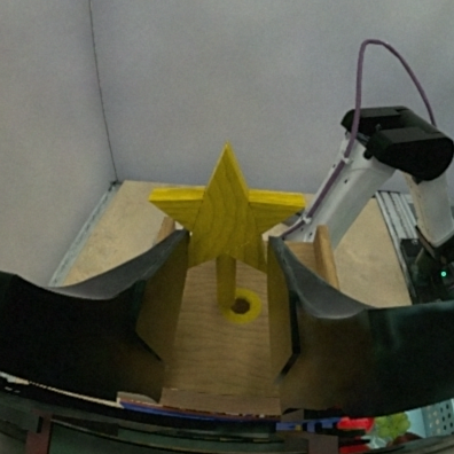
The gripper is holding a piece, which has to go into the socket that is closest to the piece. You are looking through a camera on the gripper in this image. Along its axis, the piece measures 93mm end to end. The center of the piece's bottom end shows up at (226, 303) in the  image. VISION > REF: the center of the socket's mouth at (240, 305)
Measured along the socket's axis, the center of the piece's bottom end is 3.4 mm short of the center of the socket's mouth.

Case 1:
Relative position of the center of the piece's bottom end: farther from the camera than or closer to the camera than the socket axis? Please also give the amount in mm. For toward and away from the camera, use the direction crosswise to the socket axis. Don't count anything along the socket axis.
0.9 mm closer
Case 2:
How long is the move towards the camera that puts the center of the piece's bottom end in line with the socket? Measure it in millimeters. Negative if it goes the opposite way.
-0.9
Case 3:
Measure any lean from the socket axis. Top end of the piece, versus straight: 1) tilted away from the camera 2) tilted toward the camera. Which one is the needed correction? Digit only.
2
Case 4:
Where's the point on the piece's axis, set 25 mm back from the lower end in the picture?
(226, 270)
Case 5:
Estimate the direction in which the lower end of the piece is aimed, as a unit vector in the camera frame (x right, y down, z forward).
[-0.02, 0.89, 0.46]
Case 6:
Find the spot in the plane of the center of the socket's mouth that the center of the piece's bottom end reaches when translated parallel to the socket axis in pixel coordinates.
(226, 306)
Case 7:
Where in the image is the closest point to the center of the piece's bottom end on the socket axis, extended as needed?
(240, 302)
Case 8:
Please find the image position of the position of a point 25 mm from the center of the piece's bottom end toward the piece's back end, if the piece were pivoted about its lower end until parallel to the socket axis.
(226, 275)
